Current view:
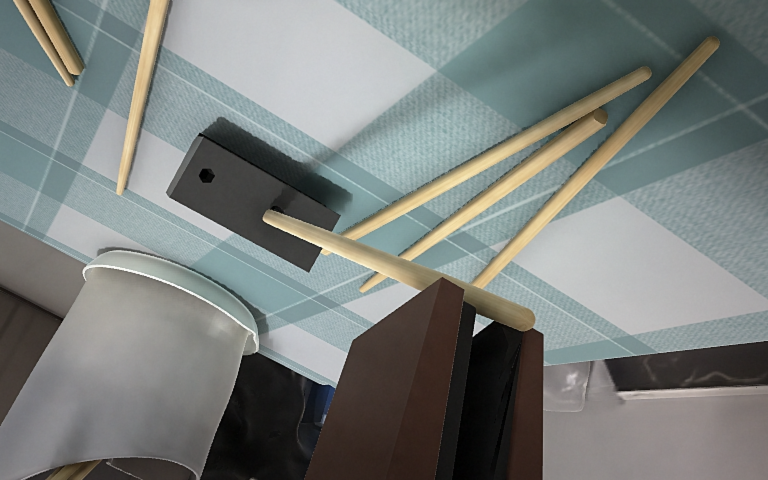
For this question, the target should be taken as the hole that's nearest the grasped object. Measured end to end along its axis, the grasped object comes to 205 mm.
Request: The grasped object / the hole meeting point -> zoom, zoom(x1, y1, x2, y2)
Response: zoom(220, 180, 320, 280)
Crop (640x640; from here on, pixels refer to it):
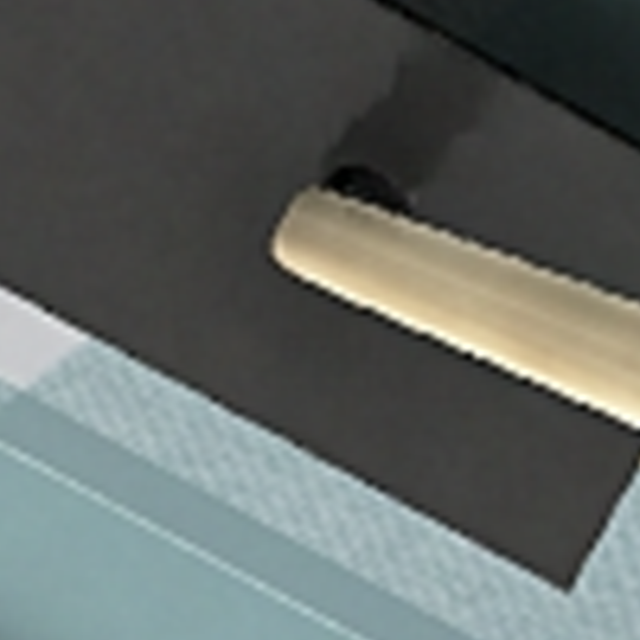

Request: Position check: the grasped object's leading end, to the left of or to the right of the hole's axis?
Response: Left

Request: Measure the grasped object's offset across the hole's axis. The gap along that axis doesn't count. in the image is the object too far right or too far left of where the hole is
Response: too far left

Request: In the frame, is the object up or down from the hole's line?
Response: It's down from the line in the frame.

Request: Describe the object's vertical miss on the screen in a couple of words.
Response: Too far down

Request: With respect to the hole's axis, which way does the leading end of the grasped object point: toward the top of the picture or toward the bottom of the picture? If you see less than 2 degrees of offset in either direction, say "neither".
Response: neither

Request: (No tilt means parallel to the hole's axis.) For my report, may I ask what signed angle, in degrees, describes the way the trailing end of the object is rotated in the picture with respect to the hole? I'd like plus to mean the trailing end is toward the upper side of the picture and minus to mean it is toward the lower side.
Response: +2°
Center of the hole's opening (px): [361, 220]
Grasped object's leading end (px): [320, 237]
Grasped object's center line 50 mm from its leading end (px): [499, 309]

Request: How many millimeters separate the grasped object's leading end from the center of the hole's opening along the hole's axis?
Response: Unclear from nearly end-on: probably 0 to 10 mm. A side view would help.
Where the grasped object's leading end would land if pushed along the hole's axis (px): [312, 232]
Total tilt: 2 degrees
